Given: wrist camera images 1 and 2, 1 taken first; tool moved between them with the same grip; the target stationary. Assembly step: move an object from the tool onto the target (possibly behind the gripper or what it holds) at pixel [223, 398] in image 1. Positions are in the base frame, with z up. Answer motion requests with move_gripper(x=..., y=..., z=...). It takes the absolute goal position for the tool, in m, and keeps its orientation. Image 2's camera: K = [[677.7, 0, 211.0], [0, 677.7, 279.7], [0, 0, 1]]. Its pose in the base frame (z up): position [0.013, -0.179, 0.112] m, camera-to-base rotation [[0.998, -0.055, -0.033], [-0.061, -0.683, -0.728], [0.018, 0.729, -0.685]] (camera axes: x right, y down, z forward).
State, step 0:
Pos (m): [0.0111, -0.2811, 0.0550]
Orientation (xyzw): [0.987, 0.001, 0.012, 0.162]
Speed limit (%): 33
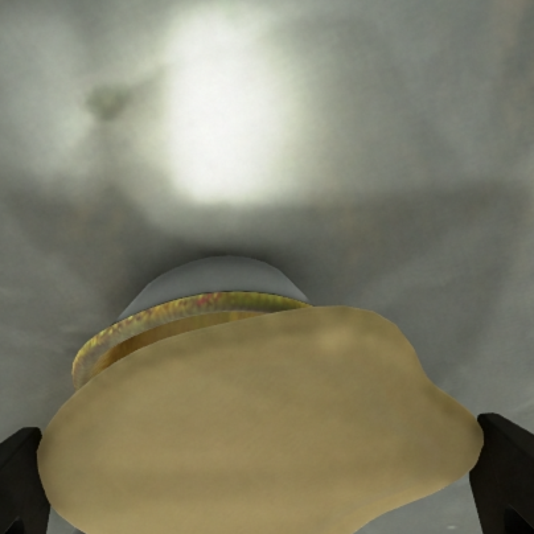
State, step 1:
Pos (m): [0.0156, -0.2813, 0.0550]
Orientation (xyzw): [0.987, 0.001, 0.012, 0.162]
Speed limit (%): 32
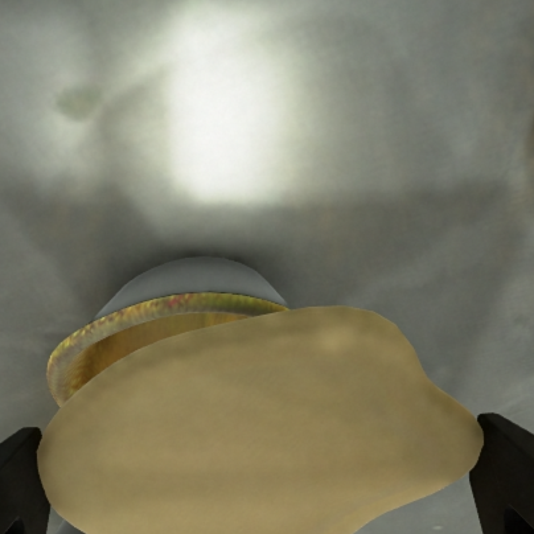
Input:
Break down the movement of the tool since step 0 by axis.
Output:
[0.0045, -0.0002, 0.0000]
